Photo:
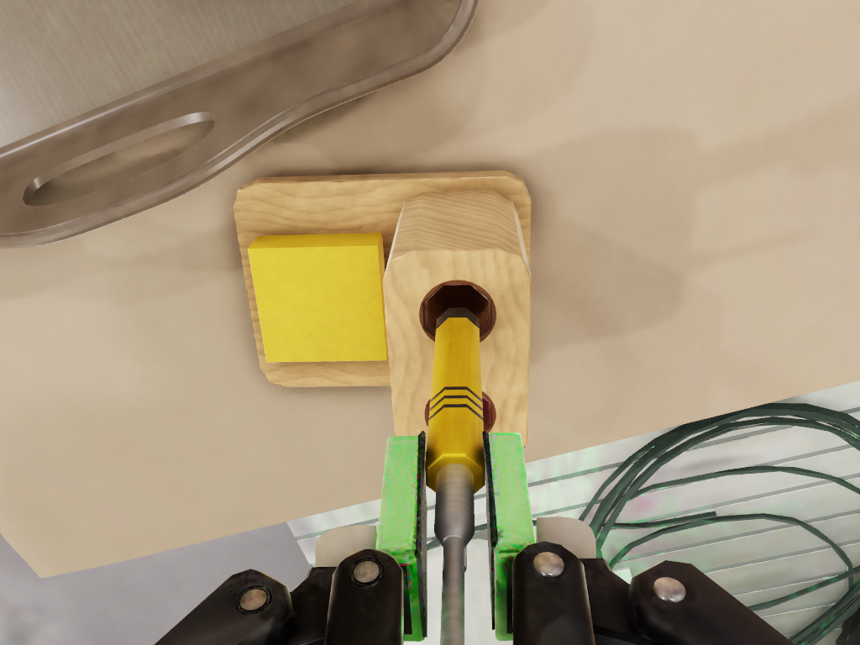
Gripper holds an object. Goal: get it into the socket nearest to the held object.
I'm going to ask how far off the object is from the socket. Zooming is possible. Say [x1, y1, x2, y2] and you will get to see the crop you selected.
[320, 240, 520, 440]
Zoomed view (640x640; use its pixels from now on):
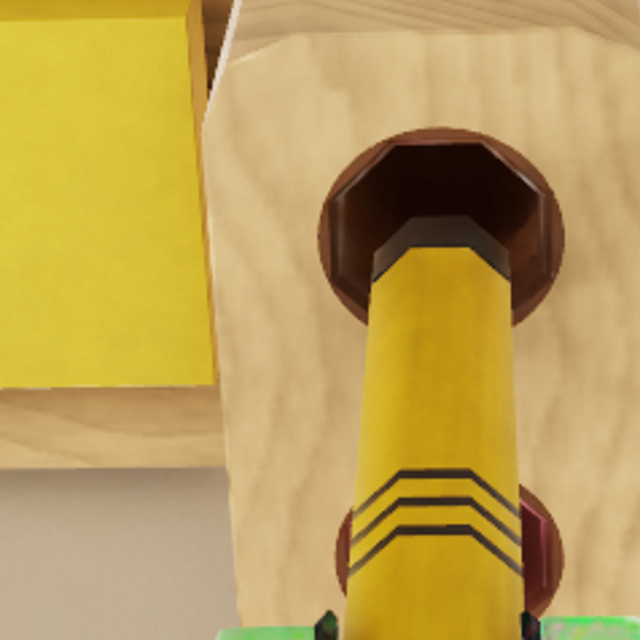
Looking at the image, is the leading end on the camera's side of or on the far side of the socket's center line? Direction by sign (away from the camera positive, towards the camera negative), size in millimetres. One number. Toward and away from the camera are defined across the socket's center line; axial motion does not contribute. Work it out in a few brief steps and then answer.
Leading end at [442, 272], socket at [440, 240]
Gap along the axis ≈ 4.0 mm
Pushed straight in, it lands at [442, 254]
Its miss has a component of 13.6 px away from the camera
Scale that way ≈ 9.04 px/mm
Offset = 13.6 / 9.04 = 1.5 mm
Answer: 1.5
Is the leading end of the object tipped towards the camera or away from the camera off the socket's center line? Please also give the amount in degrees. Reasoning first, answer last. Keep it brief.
Leading end at [442, 272]
50 mm back along its center line: [436, 557]
If it were straight, that would be at [437, 566]
The difference has a component of 9.3 px towards the camera
At about 10.69 px/mm, that's 9.3 / 10.69 = 0.9 mm
Its back end leans asin(0.9 / 50) = 1° that way, so its leading end points away from the camera
Answer: 1° away
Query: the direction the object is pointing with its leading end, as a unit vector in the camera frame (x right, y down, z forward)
[0.04, -0.44, 0.90]
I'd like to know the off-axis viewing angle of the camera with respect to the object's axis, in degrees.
26
